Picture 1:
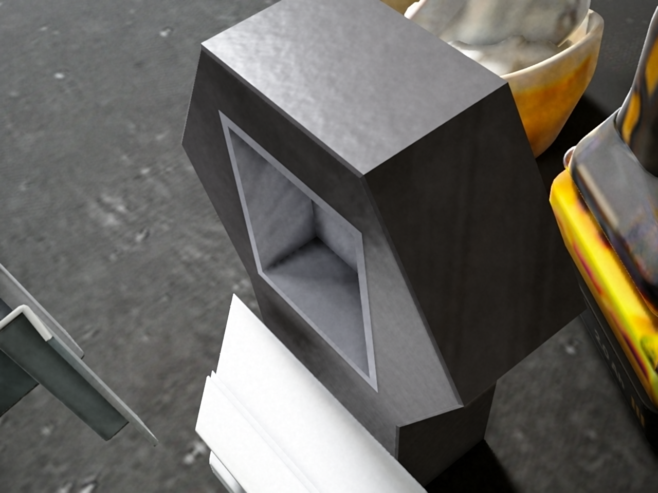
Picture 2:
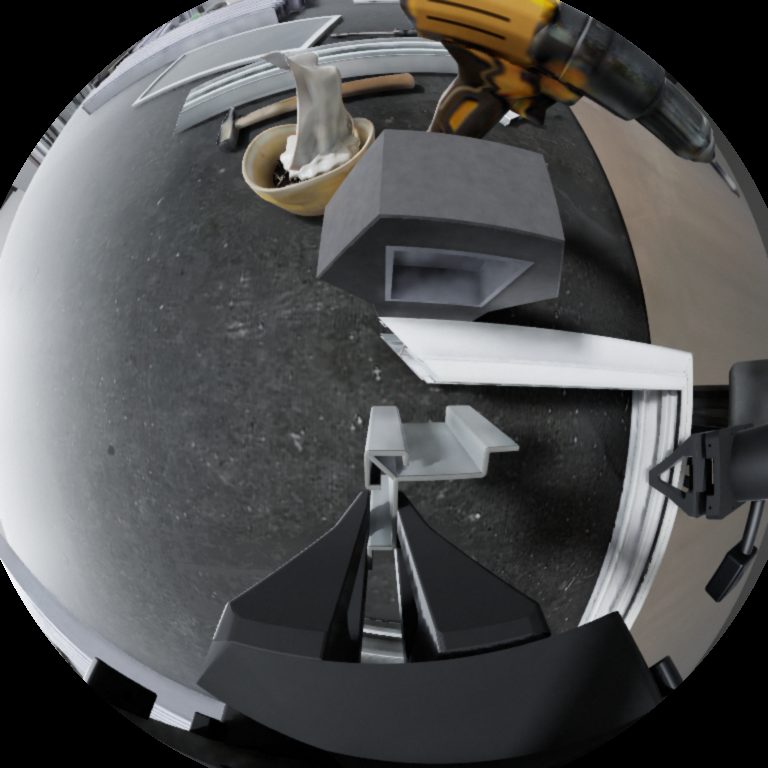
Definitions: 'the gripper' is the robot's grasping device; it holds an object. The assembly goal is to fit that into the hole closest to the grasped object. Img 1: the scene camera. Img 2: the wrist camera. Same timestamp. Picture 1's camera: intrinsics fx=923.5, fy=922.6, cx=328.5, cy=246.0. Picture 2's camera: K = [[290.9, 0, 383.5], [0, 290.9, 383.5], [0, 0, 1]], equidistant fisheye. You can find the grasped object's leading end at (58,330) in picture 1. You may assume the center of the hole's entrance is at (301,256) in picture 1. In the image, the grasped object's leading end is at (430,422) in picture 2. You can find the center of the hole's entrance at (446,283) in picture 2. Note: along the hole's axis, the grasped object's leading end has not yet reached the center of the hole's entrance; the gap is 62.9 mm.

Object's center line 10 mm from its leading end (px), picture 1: (24,359)
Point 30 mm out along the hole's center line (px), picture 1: (208,318)
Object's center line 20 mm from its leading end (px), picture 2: (428,469)
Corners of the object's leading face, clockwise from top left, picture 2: (371,405), (469,405), (519,445), (364,451)
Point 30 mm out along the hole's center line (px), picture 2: (446,345)
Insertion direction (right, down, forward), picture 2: [0.04, -1.00, 0.02]
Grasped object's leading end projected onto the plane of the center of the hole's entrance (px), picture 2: (433,267)
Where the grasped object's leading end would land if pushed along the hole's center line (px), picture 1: (273,196)
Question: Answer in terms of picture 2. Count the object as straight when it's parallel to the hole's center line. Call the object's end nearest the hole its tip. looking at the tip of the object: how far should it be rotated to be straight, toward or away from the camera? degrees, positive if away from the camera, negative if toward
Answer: +10°
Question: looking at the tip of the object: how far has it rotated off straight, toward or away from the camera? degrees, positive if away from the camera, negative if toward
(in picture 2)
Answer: -10°
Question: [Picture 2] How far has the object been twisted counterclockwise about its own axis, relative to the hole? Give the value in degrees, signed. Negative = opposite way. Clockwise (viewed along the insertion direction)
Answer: -1
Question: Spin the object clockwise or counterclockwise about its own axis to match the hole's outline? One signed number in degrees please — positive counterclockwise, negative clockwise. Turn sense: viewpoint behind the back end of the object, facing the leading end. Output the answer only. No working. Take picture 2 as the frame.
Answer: +1
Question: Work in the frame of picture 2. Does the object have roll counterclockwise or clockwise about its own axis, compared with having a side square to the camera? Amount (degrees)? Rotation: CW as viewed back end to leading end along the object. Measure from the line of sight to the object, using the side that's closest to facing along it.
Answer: 10° clockwise
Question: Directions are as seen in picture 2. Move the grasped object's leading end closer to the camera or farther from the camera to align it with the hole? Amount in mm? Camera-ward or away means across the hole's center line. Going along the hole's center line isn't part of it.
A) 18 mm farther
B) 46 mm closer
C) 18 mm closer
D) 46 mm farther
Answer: A
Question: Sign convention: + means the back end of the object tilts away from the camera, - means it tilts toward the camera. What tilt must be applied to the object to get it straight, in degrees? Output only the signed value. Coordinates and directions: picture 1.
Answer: -6
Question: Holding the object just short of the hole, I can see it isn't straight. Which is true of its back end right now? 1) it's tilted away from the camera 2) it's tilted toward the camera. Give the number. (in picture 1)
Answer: 1
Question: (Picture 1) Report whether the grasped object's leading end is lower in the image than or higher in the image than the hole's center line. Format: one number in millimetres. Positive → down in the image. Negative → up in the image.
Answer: -17
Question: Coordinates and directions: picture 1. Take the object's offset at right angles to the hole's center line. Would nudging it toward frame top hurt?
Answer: Yes
